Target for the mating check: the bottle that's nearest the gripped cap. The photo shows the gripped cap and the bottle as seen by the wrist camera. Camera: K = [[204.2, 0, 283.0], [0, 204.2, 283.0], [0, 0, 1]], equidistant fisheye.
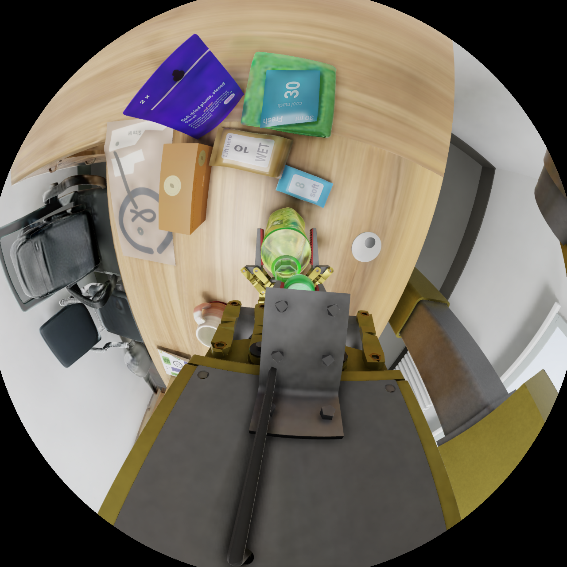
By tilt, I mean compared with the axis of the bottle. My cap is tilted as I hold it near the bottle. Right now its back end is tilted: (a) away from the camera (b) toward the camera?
b
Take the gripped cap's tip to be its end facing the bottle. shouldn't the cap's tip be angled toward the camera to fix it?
yes
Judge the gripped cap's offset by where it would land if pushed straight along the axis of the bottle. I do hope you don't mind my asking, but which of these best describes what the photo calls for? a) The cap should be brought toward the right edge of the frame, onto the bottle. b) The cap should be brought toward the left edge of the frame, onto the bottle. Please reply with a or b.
b
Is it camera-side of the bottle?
No.
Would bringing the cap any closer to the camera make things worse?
No
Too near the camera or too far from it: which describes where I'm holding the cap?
Too far from it.
